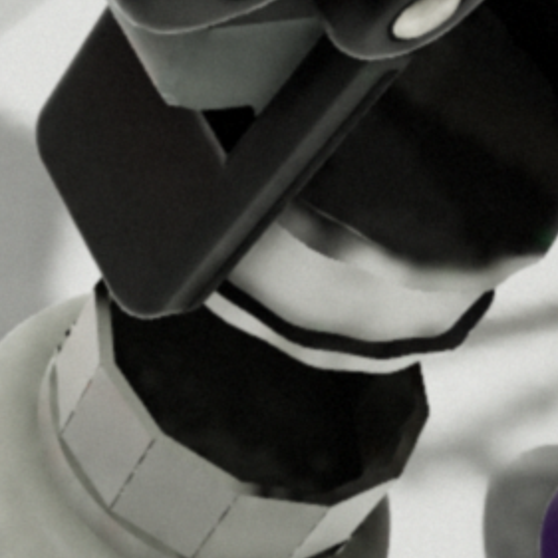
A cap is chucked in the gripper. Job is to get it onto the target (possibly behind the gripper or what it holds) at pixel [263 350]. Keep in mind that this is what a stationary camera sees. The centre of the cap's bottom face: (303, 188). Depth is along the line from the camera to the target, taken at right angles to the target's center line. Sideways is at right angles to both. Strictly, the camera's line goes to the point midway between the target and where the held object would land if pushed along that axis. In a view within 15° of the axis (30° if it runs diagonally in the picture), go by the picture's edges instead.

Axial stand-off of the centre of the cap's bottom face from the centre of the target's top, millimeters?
12.1 mm

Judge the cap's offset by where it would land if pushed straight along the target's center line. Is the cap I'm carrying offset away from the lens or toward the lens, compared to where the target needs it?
It's offset away from the lens.

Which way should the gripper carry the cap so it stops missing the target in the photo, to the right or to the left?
It should carry it to the right.

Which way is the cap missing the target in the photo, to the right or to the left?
It's missing it to the left.

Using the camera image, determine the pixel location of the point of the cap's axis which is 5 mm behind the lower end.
(330, 155)

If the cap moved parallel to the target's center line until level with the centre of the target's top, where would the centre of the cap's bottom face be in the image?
(253, 268)

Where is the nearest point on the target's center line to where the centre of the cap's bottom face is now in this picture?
(315, 271)

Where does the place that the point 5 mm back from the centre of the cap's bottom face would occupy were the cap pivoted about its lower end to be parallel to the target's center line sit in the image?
(326, 153)

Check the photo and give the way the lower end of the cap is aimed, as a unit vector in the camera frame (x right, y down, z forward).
[-0.37, 0.55, 0.75]

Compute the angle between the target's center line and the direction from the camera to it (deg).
44°

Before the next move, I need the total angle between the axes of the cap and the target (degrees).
5°
